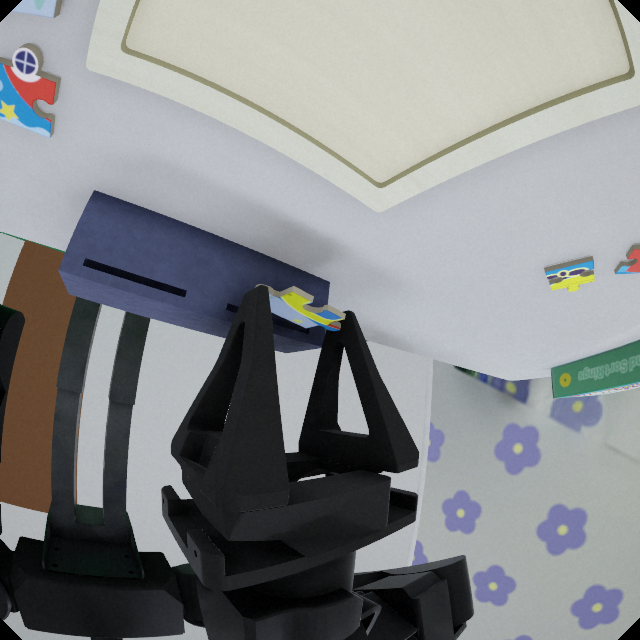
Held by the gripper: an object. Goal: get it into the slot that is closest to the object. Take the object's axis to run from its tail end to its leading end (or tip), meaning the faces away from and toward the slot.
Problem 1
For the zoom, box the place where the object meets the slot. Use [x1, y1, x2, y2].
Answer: [180, 220, 350, 390]
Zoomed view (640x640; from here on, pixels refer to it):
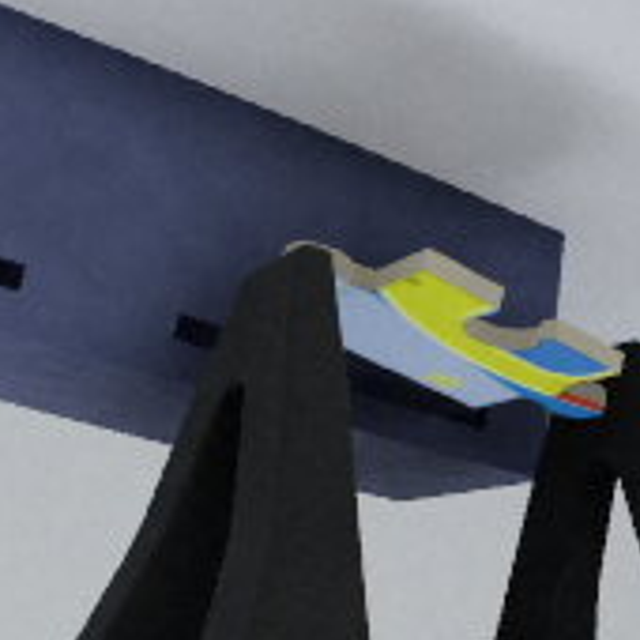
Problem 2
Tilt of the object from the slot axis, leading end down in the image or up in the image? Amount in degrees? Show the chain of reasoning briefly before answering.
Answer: Leading end at (390, 358)
20 mm back along its center line: (483, 329)
If it were straight, that would be at (482, 327)
The difference has a component of 1.8 px down in the image
At about 8.65 px/mm, that's 1.8 / 8.65 = 0.2 mm
Its tail end leans asin(0.2 / 20) = 1° that way, so its leading end points up in the image
Answer: up, 1°
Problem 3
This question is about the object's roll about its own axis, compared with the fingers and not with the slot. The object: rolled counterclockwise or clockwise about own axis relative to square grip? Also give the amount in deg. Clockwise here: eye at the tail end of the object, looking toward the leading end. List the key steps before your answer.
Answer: Across its leading end, its midline runs from (387, 368) to (392, 349)
Square in the fingers, that would run from (389, 368) to (390, 349)
So it's rolled about 11° clockwise
Answer: clockwise, 11°
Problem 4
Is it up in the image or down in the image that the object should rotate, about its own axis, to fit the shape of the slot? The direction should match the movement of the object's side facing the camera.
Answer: down
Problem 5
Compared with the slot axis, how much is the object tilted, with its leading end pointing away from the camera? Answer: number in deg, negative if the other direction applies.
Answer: 0
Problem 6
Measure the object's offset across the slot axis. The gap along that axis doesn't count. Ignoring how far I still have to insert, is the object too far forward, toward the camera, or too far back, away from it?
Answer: It's too far back.
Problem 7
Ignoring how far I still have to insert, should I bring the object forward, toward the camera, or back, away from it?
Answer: I should bring it forward.
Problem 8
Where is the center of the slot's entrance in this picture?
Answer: (342, 376)
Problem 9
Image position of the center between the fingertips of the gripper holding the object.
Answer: (464, 308)
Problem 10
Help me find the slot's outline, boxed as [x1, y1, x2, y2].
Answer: [173, 313, 488, 430]
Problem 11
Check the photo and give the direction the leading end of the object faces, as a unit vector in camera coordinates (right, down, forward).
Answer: [-0.64, 0.16, 0.75]
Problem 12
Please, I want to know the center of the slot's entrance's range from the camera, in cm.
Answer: 15.1 cm
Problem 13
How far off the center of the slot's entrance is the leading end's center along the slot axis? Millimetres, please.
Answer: 6.5 mm
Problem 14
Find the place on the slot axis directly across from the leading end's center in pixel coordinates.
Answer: (367, 367)
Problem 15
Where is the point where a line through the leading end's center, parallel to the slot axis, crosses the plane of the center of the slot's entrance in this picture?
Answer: (364, 367)
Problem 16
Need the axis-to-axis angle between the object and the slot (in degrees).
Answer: 1°
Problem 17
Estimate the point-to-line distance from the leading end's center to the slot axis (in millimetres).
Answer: 3.8 mm
